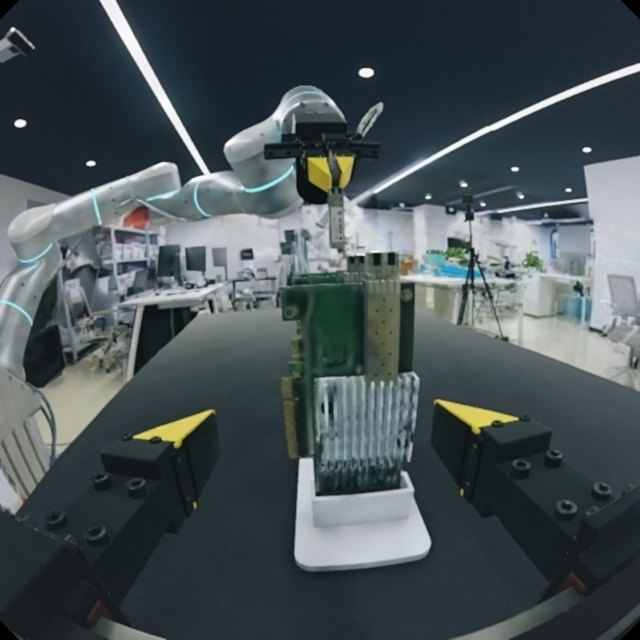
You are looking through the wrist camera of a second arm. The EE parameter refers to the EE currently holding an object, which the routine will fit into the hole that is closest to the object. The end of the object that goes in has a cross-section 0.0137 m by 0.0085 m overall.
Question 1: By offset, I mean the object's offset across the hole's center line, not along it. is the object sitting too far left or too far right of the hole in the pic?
too far left
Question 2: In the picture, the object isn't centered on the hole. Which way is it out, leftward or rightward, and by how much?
Leftward, 6.1 mm
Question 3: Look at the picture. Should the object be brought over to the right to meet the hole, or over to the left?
right
